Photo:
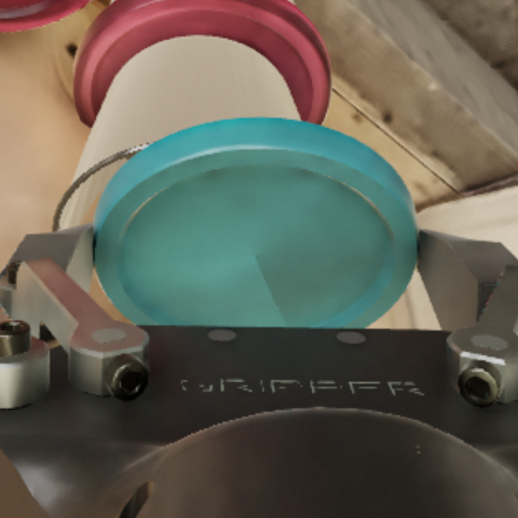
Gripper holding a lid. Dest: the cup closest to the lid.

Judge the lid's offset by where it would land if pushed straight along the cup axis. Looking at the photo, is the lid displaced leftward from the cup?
No
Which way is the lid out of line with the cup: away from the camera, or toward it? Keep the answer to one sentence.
It is out of line toward the camera.
